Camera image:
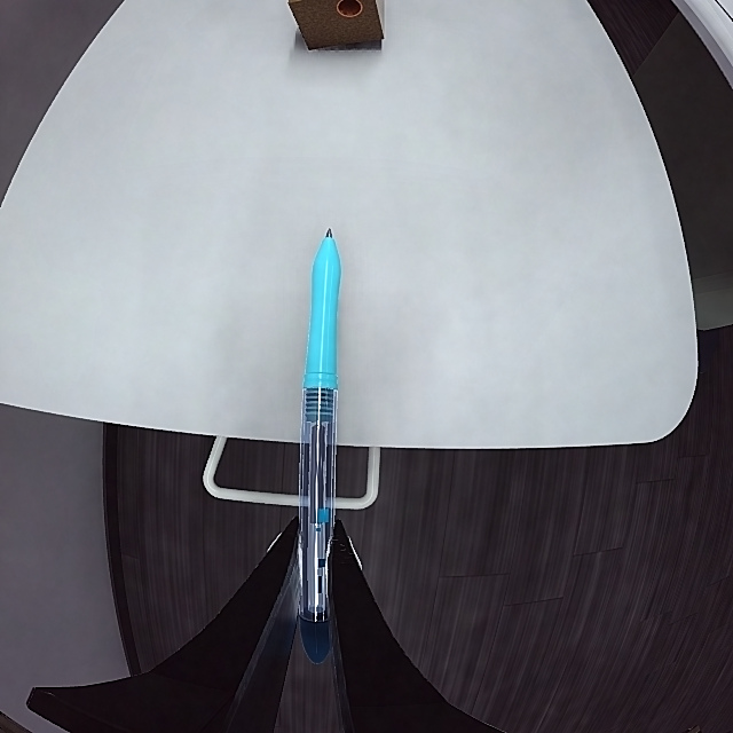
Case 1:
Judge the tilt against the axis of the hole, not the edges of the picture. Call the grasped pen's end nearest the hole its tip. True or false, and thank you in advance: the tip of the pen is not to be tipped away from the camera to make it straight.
True
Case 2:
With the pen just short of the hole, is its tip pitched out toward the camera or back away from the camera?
Back away from the camera
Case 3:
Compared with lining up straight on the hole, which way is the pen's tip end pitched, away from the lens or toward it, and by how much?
Away from the lens, 8°
